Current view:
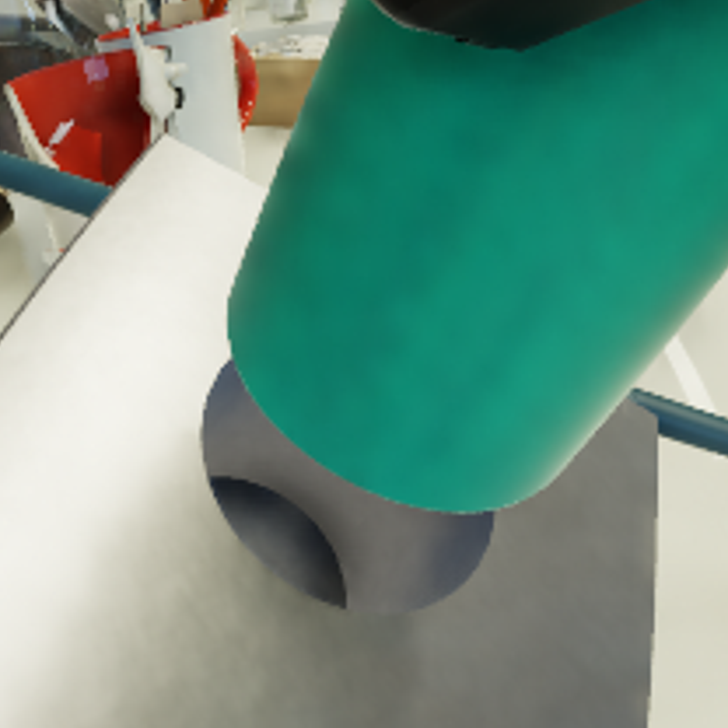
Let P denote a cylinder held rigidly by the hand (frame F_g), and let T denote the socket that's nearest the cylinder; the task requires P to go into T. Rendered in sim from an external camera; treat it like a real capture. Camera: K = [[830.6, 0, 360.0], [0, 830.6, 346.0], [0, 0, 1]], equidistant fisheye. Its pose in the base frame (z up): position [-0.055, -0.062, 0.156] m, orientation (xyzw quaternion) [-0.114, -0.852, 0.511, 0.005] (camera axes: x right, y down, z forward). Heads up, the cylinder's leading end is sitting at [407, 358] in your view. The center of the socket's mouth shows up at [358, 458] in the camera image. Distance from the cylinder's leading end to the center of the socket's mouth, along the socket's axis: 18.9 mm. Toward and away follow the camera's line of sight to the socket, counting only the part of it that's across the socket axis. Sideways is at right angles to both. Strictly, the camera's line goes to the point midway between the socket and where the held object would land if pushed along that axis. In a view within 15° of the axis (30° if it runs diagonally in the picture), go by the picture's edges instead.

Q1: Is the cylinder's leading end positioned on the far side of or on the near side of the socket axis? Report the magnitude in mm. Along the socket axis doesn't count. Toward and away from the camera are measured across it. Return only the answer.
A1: near side, 4.9 mm

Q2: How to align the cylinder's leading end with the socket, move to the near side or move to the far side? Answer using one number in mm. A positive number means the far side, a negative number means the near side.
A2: 4.9

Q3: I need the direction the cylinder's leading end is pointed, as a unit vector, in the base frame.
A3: [0.40, -0.30, -0.86]

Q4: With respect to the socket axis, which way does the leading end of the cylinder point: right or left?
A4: right

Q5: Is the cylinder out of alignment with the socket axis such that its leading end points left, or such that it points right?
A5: right

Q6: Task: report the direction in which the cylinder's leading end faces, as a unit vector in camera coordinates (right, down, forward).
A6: [-0.36, 0.69, 0.63]

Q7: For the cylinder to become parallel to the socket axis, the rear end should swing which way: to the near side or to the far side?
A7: near side

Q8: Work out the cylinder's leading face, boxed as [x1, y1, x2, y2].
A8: [222, 236, 569, 517]

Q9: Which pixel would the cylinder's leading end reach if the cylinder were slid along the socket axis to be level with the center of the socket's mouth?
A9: [311, 468]

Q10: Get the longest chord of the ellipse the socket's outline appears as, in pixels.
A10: 325 px

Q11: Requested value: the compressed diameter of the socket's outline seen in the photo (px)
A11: 252 px

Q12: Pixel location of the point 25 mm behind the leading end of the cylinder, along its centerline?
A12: [560, 87]

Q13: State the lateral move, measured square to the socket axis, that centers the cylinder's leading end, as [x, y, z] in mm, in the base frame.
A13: [-4.9, -2.2, -1.6]

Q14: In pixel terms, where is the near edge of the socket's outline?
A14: [262, 564]

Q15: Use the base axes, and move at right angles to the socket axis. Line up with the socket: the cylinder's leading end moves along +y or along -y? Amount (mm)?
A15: -y, 2.2 mm
